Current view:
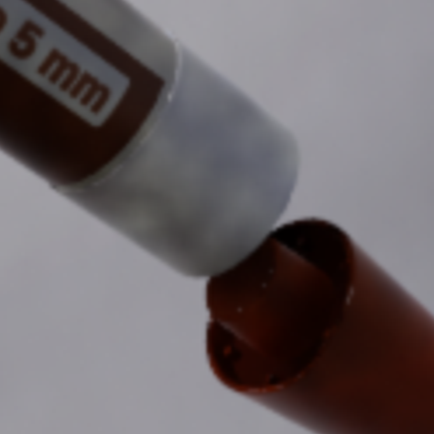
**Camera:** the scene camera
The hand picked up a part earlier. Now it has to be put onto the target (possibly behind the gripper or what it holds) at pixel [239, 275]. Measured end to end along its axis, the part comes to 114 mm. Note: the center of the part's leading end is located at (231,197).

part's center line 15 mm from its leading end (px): (120,116)
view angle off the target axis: 53.6 deg
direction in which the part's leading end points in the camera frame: [0.66, 0.53, 0.54]
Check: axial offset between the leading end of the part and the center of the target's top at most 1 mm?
yes
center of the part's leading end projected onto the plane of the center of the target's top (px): (234,199)
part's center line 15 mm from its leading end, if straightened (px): (123,116)
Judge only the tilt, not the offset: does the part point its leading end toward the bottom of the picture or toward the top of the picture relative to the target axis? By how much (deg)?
0.6 deg up
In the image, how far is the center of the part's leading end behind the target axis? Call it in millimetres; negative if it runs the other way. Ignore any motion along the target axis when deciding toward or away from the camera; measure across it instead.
7.8
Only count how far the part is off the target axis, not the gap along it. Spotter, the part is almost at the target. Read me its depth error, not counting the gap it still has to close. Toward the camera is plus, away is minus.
-7.8 mm
